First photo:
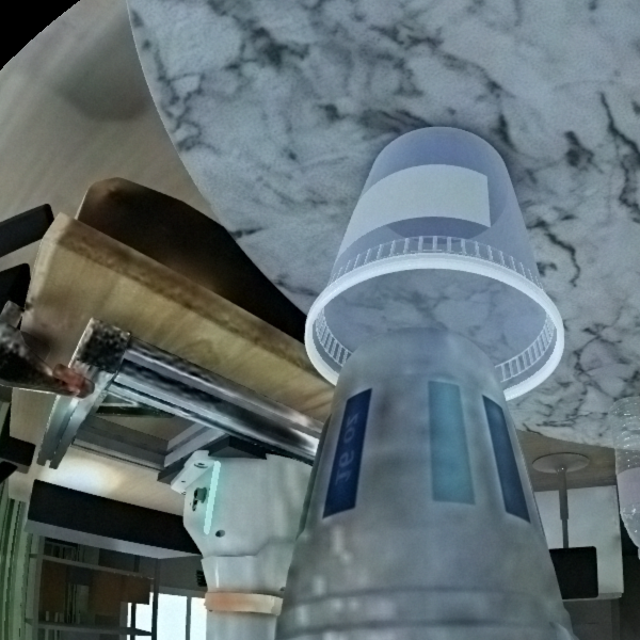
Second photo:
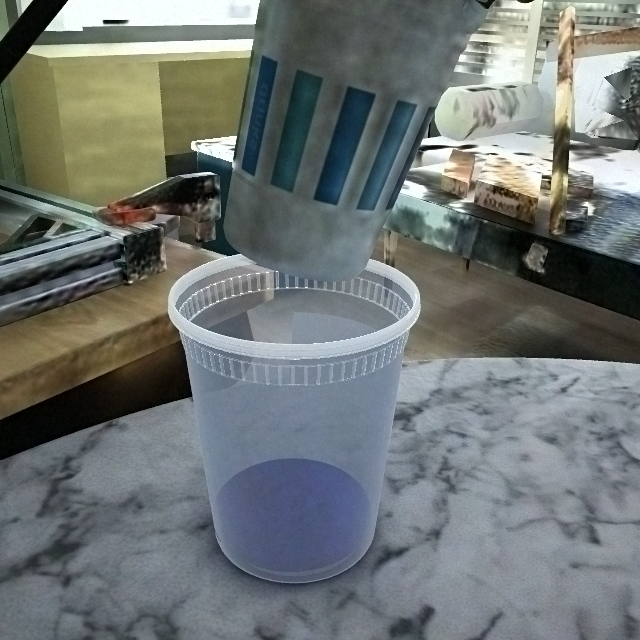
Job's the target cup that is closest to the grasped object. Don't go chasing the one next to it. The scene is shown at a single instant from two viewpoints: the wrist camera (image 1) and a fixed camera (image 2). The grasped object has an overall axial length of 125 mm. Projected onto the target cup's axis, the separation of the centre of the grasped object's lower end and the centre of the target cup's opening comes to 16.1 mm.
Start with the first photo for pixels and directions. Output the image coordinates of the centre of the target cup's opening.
(433, 355)
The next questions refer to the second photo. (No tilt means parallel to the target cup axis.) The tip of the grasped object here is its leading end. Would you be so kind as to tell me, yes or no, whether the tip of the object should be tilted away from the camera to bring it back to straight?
Yes
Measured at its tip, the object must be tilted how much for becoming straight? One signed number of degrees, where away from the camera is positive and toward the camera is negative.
+2°
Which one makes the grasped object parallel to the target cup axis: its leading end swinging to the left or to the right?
right
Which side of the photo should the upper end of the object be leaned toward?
The left.
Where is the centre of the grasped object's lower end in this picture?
(292, 253)
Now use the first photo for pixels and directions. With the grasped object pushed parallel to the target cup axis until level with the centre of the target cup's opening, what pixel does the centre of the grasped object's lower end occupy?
(420, 354)
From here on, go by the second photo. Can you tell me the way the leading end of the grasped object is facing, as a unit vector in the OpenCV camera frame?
[-0.29, 0.88, 0.36]
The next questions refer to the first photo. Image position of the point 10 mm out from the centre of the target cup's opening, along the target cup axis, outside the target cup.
(433, 374)
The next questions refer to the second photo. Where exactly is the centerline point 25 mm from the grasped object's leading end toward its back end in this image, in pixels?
(307, 202)
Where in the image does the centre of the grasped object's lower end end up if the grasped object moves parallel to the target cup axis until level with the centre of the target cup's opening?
(292, 285)
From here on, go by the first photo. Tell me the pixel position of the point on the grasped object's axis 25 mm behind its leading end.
(419, 429)
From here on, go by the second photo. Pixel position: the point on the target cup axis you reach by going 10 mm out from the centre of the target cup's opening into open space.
(294, 270)
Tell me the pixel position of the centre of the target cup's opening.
(294, 290)
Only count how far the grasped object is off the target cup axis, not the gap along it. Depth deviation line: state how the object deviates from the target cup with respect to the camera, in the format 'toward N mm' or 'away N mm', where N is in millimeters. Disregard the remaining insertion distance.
away 5.9 mm
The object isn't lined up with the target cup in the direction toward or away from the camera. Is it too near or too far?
Too far
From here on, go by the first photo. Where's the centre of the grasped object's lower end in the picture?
(419, 385)
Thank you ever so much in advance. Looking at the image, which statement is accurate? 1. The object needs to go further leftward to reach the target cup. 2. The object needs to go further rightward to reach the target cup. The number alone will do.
2
